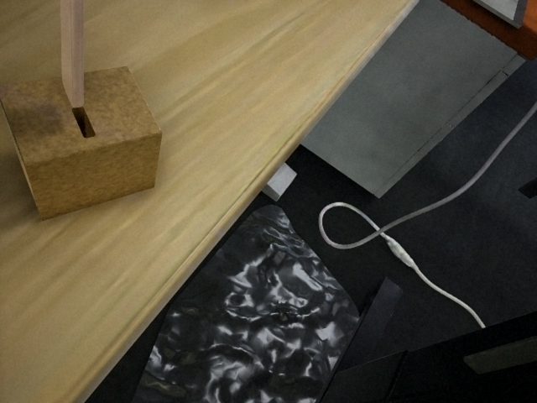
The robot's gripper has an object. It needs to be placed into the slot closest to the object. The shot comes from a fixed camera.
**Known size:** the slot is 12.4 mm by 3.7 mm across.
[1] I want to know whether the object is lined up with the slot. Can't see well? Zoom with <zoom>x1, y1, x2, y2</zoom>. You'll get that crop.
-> <zoom>0, 0, 230, 230</zoom>
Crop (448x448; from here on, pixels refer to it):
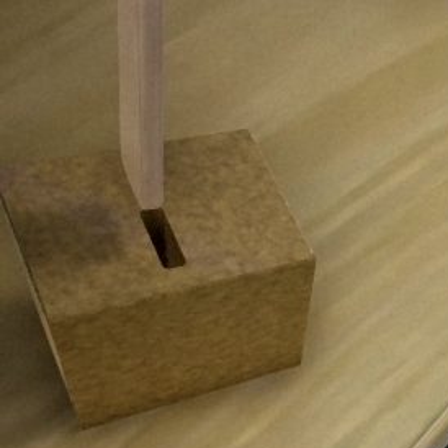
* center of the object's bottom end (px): (141, 187)
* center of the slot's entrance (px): (162, 237)
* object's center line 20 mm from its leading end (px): (140, 84)
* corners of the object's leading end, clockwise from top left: (120, 162), (141, 160), (163, 213), (142, 216)
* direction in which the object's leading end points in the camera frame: [-0.36, 0.49, 0.79]
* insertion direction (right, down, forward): [-0.30, 0.48, 0.83]

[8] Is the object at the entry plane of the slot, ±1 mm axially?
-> no
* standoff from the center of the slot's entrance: 9.1 mm
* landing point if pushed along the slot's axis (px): (146, 226)
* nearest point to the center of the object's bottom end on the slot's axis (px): (159, 200)

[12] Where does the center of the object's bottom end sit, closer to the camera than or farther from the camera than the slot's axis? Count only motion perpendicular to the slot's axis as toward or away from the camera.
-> farther

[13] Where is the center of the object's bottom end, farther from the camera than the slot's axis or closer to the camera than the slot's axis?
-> farther

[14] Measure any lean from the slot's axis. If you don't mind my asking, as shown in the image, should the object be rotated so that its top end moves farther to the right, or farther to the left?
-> Its top end should move 4° farther to the left.

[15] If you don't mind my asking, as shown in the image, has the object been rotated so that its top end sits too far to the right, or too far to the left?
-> Its top end sits 4° too far to the right.
